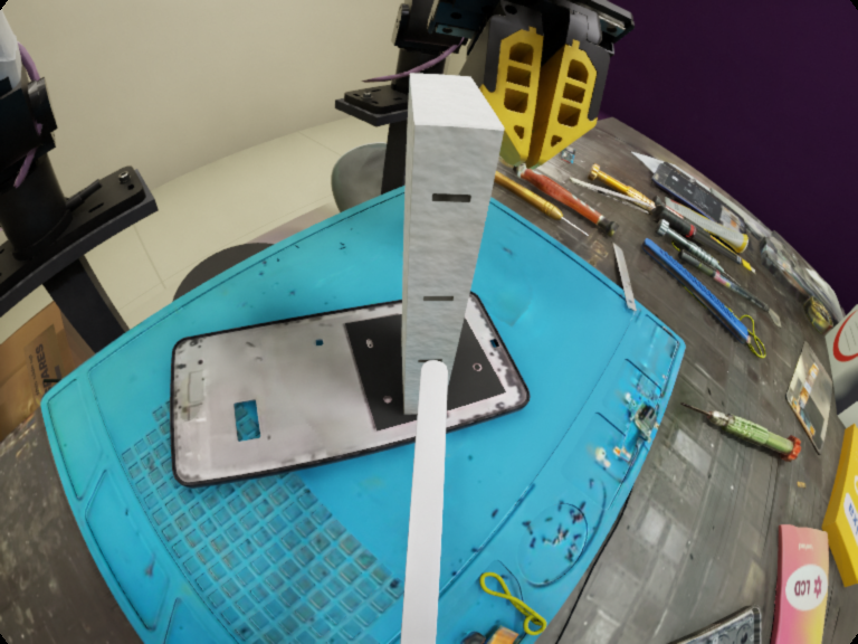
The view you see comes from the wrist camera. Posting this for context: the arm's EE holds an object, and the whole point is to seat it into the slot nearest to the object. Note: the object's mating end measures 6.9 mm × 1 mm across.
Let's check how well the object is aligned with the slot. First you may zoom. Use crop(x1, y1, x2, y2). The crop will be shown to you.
crop(320, 250, 550, 480)
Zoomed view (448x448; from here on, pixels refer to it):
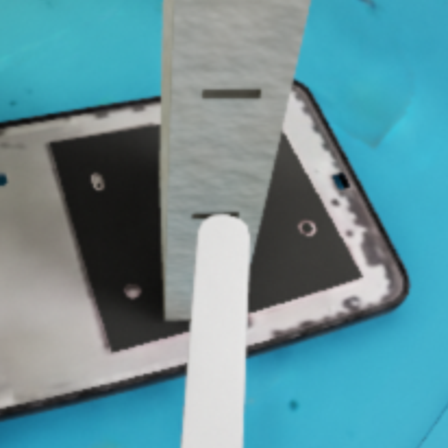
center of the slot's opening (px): (231, 94)
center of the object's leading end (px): (224, 216)
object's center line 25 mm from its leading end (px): (214, 402)
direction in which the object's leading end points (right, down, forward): [0.05, -0.81, 0.58]
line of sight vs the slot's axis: 49.1 degrees
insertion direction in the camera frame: [-0.06, -0.79, 0.61]
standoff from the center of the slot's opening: 13 mm
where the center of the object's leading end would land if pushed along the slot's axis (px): (217, 137)
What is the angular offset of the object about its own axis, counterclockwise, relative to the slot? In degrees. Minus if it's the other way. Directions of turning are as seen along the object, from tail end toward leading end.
-1.5
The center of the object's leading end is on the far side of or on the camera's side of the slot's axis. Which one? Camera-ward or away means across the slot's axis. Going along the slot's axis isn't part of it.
far side
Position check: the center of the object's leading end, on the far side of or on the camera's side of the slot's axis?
far side
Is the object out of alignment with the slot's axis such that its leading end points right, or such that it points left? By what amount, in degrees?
right, 6.9 degrees
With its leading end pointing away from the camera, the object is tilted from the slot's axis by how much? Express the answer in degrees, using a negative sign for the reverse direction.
-1.2
